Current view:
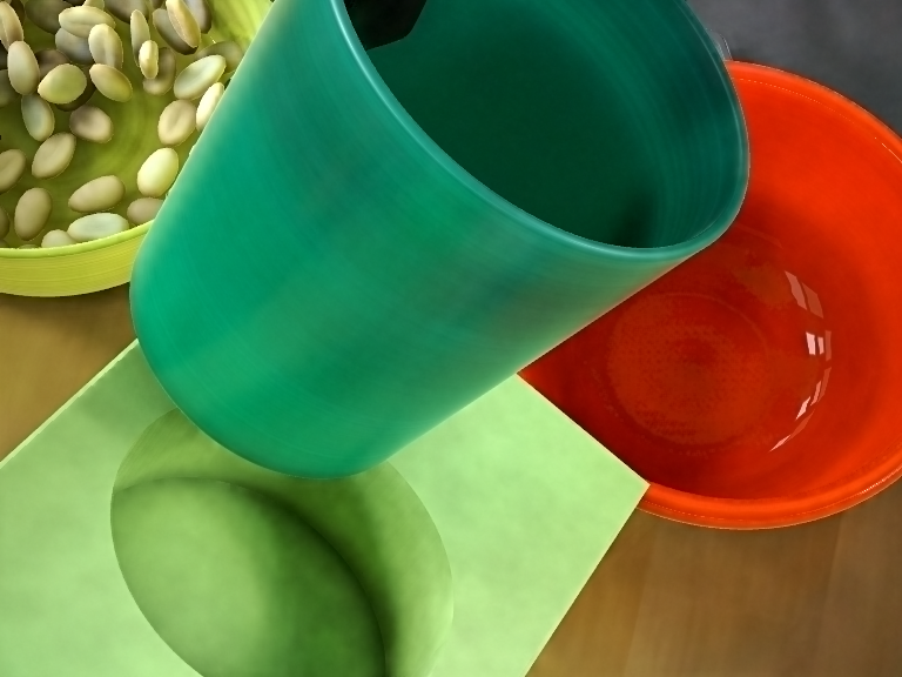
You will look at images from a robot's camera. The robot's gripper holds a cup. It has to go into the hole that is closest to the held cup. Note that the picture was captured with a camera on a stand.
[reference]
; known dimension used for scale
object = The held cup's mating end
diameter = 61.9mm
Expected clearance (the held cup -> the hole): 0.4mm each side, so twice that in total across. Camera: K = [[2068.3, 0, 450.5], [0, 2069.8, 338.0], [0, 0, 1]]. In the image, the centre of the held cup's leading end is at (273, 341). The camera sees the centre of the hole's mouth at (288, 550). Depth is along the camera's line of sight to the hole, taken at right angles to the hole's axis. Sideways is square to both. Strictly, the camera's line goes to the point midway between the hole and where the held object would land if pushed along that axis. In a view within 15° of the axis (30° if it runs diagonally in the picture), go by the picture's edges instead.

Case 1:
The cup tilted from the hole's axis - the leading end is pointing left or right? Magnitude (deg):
Left, 5 deg

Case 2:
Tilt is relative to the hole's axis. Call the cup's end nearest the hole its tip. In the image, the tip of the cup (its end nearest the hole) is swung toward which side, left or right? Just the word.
left

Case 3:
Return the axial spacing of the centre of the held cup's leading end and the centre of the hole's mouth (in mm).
11.9 mm

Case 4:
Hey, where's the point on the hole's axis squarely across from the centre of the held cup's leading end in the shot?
(318, 511)

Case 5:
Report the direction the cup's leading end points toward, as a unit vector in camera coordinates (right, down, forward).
[-0.54, 0.53, 0.66]

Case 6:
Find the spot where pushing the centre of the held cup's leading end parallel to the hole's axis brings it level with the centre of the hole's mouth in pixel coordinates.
(245, 380)

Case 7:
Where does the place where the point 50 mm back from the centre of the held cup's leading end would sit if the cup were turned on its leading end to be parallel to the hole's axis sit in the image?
(406, 152)

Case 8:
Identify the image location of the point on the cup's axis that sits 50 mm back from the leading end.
(428, 172)

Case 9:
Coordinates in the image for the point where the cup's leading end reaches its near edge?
(197, 435)

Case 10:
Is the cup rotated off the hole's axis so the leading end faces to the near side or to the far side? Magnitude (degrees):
0 deg

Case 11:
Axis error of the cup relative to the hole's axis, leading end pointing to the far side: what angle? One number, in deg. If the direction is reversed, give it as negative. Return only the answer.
0

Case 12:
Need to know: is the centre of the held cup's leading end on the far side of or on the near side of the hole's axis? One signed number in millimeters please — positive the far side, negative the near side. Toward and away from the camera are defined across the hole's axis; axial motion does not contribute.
25.6

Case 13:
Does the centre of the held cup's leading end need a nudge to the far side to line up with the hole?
No

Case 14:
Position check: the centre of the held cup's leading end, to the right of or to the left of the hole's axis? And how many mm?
Left, 23.2 mm

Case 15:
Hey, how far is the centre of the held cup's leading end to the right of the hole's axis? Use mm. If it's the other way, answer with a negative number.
-23.2
